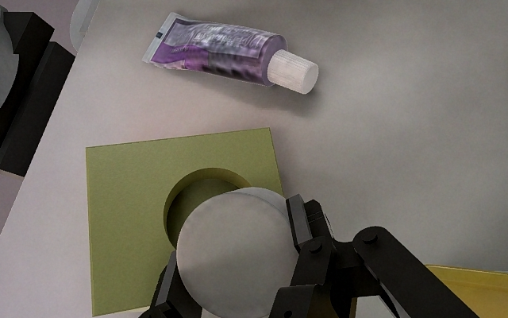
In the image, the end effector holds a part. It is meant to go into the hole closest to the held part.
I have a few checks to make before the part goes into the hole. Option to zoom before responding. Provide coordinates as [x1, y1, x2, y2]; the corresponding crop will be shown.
[100, 38, 380, 318]
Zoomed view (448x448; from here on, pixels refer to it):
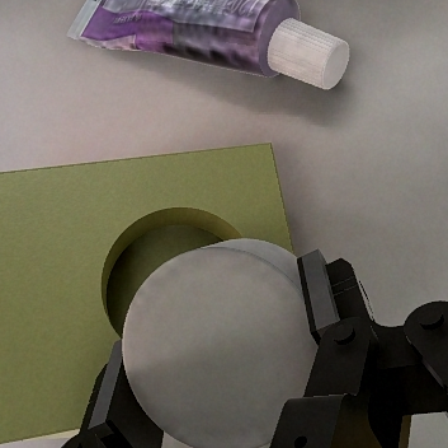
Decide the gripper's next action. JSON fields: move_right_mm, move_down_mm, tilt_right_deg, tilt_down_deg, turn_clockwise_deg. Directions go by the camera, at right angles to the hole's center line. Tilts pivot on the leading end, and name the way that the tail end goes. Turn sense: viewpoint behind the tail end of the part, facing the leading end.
{"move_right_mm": -20.8, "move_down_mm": -15.0, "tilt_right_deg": 20, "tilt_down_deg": -19, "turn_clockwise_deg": 0}
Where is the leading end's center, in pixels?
[246, 322]
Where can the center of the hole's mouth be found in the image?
[181, 282]
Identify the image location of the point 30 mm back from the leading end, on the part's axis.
[224, 344]
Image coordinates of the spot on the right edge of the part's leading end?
[330, 330]
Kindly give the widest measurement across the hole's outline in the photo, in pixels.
159 px
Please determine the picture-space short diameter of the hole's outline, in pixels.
156 px
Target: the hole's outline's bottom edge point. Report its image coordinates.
[178, 364]
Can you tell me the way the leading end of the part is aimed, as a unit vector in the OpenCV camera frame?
[0.21, 0.01, 0.98]
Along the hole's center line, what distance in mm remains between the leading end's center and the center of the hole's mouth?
Hard to tell from nearly end-on: about 2 to 25 mm. A look from the side would help.
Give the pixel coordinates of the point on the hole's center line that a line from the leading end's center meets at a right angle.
[183, 274]
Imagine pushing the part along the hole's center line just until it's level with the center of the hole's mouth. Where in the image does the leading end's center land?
[241, 327]
